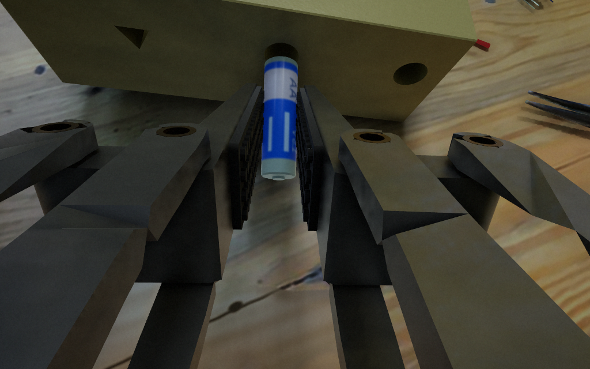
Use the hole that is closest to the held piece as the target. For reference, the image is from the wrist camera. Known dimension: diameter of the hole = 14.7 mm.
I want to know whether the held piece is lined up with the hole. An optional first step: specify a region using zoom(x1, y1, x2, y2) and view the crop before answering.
zoom(170, 0, 380, 210)
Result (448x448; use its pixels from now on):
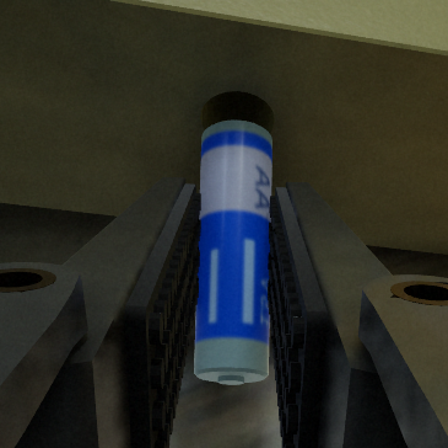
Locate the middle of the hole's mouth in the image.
(237, 120)
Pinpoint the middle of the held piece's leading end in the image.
(237, 137)
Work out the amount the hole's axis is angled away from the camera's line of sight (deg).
47°
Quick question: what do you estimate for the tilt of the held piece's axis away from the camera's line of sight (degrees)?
61°
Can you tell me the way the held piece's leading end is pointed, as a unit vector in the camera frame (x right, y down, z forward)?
[0.02, -0.99, 0.15]
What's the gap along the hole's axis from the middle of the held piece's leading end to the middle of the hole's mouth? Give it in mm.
4 mm
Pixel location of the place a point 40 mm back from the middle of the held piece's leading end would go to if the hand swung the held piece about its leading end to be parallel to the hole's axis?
(229, 318)
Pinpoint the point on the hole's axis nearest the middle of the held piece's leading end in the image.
(236, 136)
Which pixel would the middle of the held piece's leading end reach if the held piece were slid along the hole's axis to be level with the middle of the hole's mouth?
(237, 121)
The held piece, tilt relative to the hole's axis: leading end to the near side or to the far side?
Near side
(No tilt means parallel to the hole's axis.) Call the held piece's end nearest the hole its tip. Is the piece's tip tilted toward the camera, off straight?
Yes.
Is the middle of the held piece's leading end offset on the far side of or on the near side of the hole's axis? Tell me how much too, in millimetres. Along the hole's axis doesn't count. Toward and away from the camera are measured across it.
0 mm
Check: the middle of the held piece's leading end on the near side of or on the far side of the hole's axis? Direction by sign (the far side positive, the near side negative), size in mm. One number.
0
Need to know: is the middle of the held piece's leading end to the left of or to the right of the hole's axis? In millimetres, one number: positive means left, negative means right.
0
